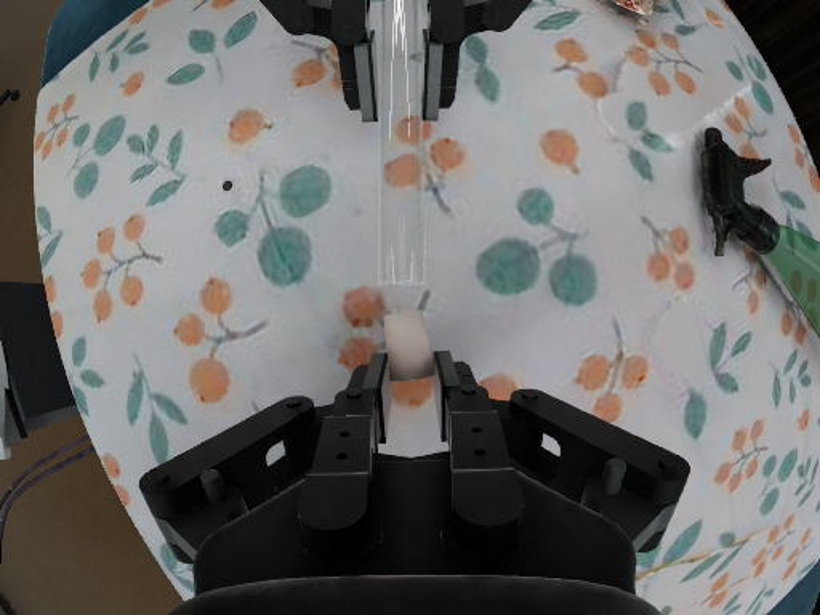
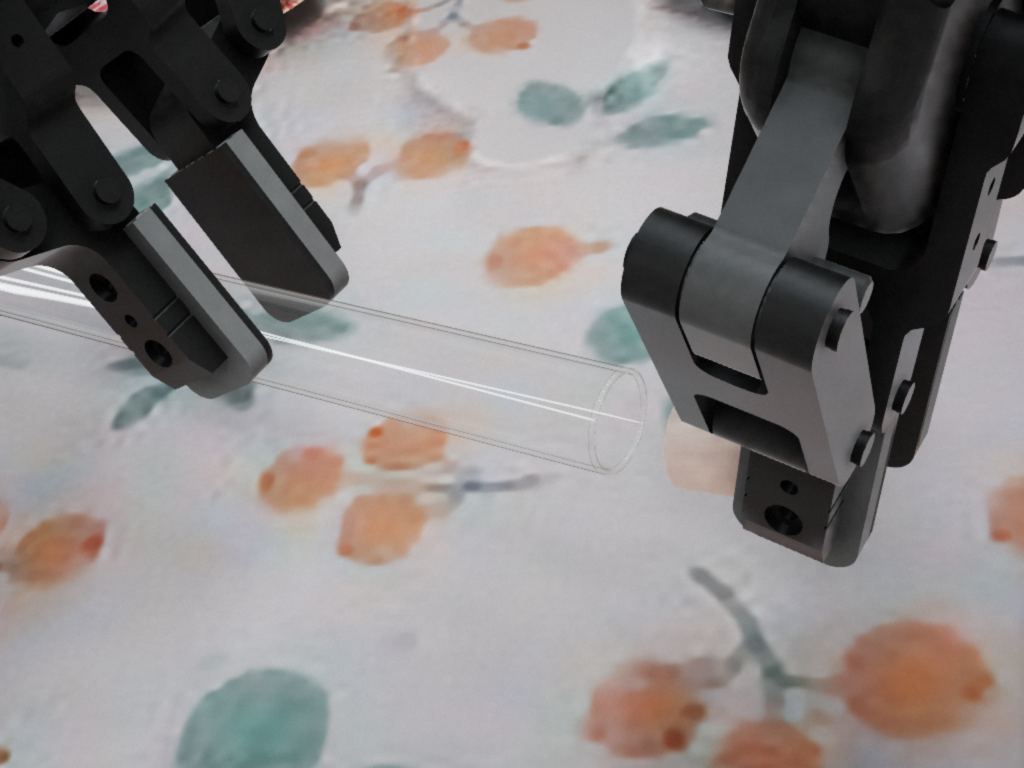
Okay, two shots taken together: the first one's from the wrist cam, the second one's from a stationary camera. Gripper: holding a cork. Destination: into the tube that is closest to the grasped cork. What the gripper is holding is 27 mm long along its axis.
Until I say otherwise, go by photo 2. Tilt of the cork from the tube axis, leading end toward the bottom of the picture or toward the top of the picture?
down

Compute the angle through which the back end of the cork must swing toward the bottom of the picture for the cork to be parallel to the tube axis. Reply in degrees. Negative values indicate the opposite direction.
9

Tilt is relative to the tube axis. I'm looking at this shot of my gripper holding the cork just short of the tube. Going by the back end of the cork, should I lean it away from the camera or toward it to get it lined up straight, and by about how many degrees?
Toward the camera, 3°

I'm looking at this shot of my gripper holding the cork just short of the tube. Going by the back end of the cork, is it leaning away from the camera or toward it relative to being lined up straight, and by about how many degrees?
Away from the camera, 3°

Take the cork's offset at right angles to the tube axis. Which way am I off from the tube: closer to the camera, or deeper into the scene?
Deeper into the scene.

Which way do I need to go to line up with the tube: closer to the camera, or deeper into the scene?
Closer to the camera.

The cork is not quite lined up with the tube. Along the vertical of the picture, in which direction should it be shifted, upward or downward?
Upward
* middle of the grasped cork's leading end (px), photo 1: (402, 312)
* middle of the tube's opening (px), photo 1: (402, 284)
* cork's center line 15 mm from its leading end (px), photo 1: (408, 348)
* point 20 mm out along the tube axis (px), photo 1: (403, 333)
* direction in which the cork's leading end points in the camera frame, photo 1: [-0.16, -0.98, 0.07]
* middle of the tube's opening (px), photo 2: (621, 422)
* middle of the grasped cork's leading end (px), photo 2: (680, 442)
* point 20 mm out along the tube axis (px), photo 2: (722, 447)
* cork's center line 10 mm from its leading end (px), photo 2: (734, 446)
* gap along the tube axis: 11.7 mm
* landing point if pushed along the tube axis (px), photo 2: (621, 428)
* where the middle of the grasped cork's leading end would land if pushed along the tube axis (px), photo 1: (402, 284)

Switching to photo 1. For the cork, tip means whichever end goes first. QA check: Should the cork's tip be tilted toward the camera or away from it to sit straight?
The tip should be tilted 4° toward the camera.

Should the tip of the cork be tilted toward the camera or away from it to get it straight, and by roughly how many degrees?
Toward the camera, 4°
